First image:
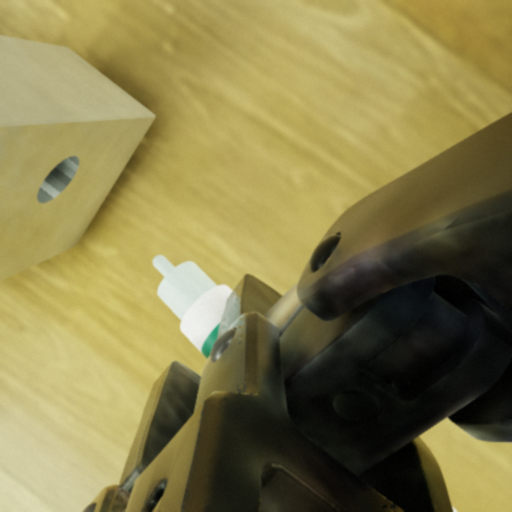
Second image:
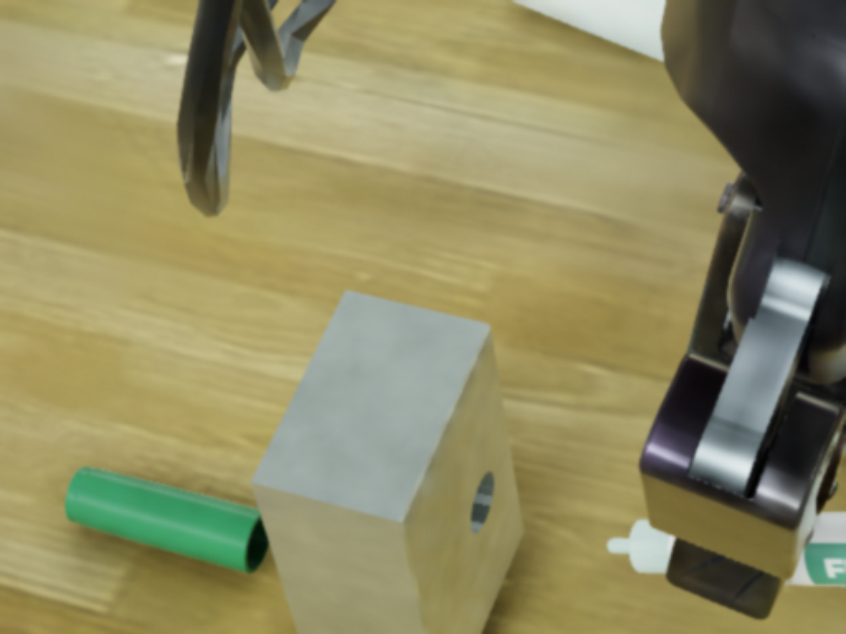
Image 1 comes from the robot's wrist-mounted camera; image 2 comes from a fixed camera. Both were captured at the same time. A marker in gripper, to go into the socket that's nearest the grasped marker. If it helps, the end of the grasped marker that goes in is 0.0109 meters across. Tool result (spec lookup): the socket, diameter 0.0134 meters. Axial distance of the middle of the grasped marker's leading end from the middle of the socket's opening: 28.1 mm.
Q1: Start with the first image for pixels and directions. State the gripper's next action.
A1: Swing the marker's rear end 7° up in the image and 20° away from the camera, pivoting on its leading end. Shift the marker 2.2 mm toward the camera. Then slide it straight in.
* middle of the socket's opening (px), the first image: (58, 179)
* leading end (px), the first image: (155, 257)
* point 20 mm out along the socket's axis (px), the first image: (127, 233)
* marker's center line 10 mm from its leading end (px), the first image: (182, 285)
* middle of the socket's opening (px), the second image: (482, 502)
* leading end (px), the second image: (608, 545)
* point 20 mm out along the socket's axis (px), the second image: (572, 526)
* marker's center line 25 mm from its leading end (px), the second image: (716, 547)
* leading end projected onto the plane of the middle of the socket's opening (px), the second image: (481, 512)
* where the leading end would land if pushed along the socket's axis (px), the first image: (60, 183)
